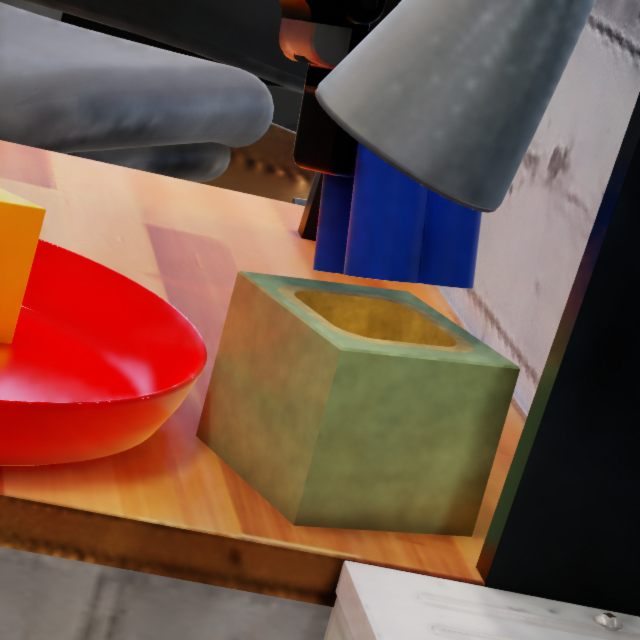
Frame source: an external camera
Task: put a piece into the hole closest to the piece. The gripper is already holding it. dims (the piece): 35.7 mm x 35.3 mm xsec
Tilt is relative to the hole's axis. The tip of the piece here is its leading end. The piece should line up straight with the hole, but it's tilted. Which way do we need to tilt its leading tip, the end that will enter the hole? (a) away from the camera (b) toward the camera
a
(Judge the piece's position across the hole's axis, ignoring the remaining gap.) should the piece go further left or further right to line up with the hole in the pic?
further left
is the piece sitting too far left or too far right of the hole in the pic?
too far right
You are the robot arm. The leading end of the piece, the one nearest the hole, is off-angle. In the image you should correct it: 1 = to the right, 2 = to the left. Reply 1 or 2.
2
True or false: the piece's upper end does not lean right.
true
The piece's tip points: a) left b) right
b
